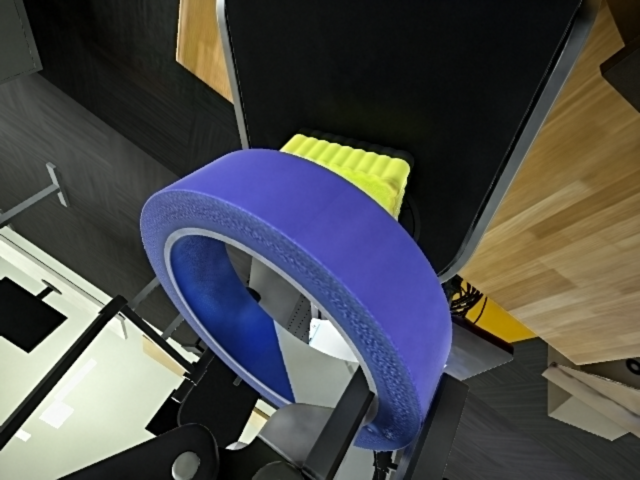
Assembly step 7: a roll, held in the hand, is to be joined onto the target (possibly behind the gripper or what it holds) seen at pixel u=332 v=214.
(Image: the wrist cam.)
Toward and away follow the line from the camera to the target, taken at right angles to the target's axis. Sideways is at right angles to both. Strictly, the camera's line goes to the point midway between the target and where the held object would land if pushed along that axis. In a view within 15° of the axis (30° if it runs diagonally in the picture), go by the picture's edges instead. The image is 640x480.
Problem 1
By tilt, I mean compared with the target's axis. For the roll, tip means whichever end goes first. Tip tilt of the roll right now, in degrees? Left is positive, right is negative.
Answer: -8°
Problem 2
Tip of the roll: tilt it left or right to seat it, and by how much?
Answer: Left by 8°
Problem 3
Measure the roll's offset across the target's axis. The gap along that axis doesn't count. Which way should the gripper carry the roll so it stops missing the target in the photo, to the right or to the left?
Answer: It should carry it to the left.
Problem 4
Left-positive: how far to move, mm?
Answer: 5.4 mm
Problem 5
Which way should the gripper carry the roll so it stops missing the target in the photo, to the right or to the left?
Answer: It should carry it to the left.
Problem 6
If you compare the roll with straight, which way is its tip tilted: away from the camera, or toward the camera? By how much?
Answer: Away from the camera, 2 degrees
